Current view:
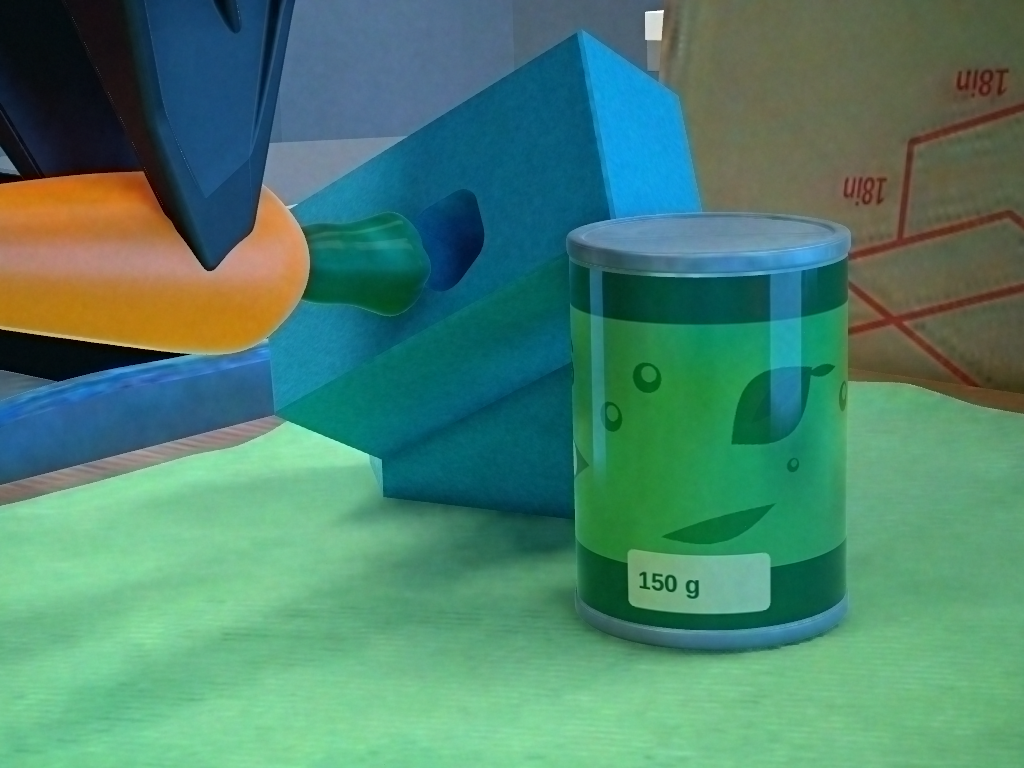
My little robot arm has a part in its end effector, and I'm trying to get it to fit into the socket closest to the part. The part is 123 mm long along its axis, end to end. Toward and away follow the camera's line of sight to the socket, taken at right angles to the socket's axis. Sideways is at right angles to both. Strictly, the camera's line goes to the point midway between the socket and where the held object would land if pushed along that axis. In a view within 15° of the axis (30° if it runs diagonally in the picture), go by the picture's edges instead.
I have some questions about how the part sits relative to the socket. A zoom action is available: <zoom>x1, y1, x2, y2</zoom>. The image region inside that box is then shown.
<zoom>10, 0, 510, 500</zoom>
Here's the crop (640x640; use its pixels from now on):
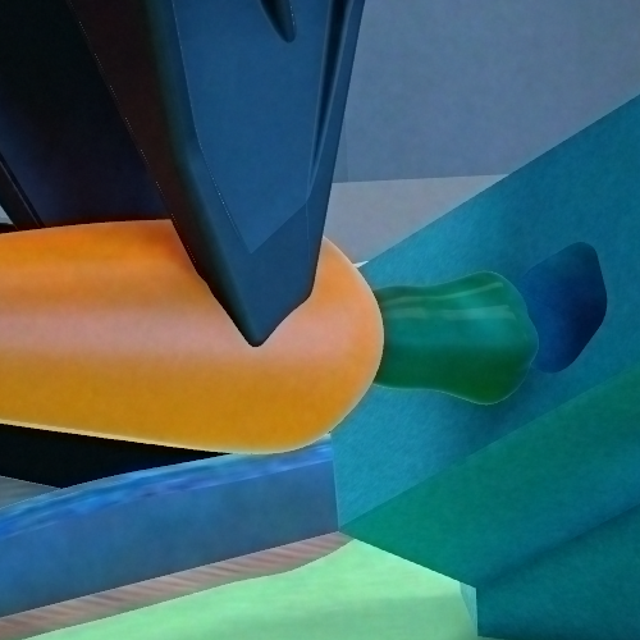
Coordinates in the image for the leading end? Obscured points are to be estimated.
[513, 340]
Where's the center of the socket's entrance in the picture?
[557, 308]
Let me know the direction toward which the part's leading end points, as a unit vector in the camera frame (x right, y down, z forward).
[0.65, -0.01, 0.76]
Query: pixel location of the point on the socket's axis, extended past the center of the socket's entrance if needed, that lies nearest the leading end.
[534, 295]
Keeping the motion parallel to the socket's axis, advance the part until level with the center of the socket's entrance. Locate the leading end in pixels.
[536, 351]
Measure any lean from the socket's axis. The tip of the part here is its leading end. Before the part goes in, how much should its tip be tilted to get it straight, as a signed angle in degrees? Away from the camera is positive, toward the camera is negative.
-8°
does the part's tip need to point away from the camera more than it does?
no
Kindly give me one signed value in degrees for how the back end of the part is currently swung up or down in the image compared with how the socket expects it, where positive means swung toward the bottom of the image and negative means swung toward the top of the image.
+17°
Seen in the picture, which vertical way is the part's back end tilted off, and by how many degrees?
Down, 17°
